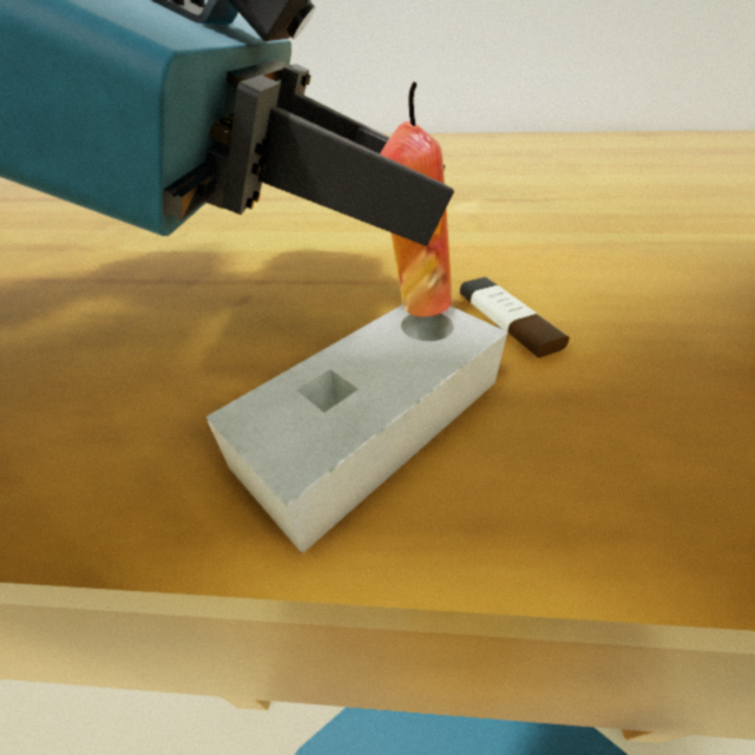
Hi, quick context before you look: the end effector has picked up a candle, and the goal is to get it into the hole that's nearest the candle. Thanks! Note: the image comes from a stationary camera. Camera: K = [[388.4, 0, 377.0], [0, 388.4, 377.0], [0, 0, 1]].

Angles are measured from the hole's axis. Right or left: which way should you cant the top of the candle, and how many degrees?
Right, 9 degrees
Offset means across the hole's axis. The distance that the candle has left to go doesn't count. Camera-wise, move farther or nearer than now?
Nearer
